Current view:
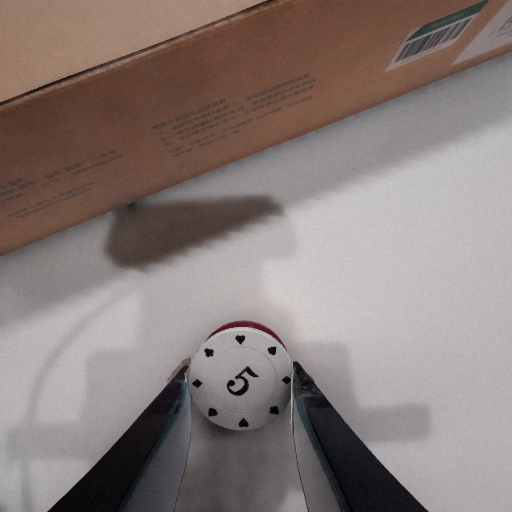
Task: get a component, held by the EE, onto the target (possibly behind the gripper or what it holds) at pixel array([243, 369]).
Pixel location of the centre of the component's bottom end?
(242, 376)
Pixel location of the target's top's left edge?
(195, 365)
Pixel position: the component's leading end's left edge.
(190, 372)
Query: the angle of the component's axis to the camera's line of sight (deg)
29
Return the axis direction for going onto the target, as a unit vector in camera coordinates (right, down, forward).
[-0.01, 0.07, 1.00]
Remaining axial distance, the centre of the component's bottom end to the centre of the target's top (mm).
8.9 mm
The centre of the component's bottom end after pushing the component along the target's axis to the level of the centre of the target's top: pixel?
(242, 368)
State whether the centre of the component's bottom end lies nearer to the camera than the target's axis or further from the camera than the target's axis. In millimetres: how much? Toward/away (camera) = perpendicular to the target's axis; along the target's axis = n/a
0.4 mm nearer
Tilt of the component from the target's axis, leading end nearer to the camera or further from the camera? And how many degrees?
9 deg nearer
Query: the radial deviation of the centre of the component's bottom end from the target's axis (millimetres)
0.4
